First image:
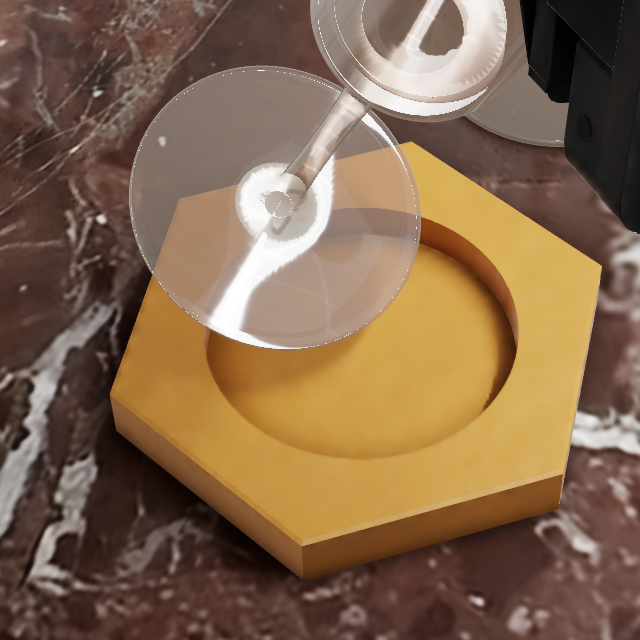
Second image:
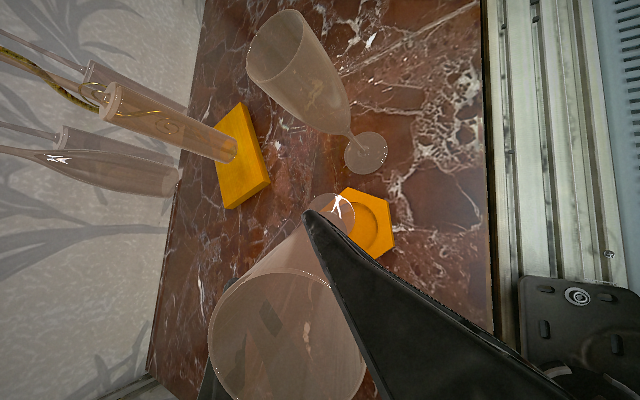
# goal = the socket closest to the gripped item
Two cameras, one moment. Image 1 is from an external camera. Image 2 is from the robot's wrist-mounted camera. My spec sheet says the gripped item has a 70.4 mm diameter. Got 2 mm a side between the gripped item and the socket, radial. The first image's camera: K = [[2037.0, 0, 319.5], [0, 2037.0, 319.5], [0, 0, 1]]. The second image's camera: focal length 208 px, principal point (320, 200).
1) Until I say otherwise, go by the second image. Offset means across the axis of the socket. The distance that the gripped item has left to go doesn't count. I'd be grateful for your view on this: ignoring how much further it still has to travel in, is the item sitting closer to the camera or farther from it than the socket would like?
farther
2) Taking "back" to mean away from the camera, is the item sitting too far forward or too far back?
too far back
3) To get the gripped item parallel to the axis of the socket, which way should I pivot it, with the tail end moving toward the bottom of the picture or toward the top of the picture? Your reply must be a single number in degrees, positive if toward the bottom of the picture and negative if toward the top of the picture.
-9
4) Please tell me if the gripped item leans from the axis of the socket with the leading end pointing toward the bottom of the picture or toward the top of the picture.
Up
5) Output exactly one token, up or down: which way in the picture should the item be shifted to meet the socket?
down
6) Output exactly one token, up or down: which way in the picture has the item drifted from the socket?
up
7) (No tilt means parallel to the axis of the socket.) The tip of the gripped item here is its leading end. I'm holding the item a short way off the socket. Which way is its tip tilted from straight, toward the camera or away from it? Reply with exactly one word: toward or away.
away
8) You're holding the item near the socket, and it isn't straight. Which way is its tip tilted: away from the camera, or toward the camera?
away
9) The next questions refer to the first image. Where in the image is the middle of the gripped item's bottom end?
(276, 207)
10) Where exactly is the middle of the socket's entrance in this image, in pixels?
(360, 327)
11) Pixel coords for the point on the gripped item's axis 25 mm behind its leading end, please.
(304, 169)
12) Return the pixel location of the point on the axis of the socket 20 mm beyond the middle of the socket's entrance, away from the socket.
(359, 274)
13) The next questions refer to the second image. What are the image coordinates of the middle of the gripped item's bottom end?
(330, 217)
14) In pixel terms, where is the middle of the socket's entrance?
(352, 227)
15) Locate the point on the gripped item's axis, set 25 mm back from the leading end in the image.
(329, 220)
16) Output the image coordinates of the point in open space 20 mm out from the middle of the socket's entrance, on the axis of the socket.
(346, 226)
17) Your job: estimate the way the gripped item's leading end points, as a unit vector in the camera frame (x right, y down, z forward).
[0.10, -0.06, 0.99]
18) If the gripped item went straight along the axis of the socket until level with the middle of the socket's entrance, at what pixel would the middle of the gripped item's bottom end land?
(336, 218)
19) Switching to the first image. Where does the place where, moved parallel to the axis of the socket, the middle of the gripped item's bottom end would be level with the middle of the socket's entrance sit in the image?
(279, 260)
